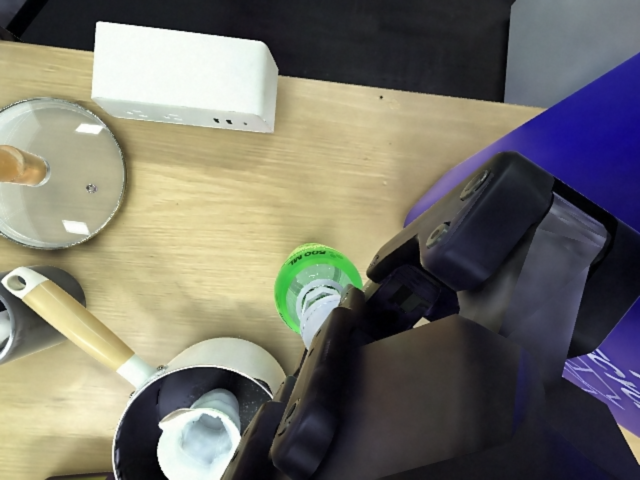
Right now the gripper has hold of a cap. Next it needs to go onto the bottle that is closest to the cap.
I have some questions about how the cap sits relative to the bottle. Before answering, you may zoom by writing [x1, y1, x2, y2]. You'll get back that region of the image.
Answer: [290, 260, 390, 360]
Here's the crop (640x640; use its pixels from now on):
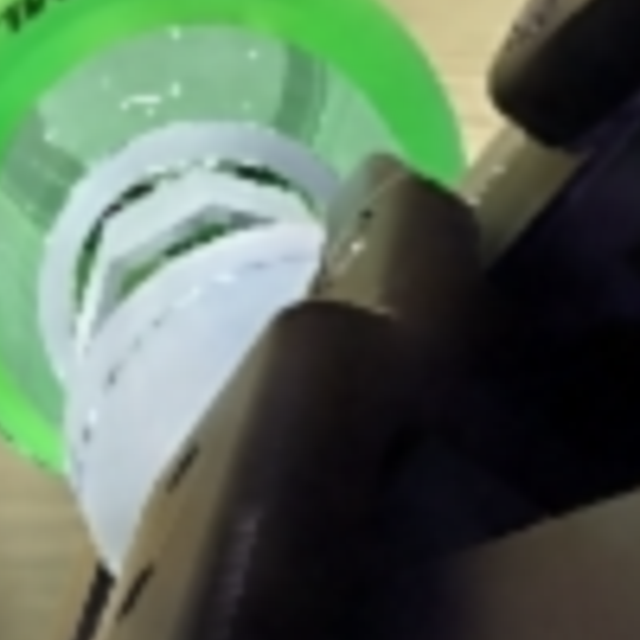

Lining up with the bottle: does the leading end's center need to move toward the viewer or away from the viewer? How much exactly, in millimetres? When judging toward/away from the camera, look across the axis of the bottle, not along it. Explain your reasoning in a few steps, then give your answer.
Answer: Leading end at [244, 394], bottle at [230, 354]
Gap along the axis ≈ 8.6 mm
Pushed straight on, it lands at [234, 361]
Its miss has a component of 7.8 px away from the viewer
Scale that way ≈ 12.31 px/mm
Offset = 7.8 / 12.31 = 0.6 mm
So: 0.6 mm toward

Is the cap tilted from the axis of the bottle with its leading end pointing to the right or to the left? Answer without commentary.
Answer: Left

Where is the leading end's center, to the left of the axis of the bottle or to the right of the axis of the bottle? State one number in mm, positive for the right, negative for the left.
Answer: 0.1

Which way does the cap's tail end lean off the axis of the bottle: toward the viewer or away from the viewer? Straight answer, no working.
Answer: Away

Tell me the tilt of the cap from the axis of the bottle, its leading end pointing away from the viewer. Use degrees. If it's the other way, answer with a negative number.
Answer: -25
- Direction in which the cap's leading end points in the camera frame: [-0.37, -0.34, 0.86]
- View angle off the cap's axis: 44°
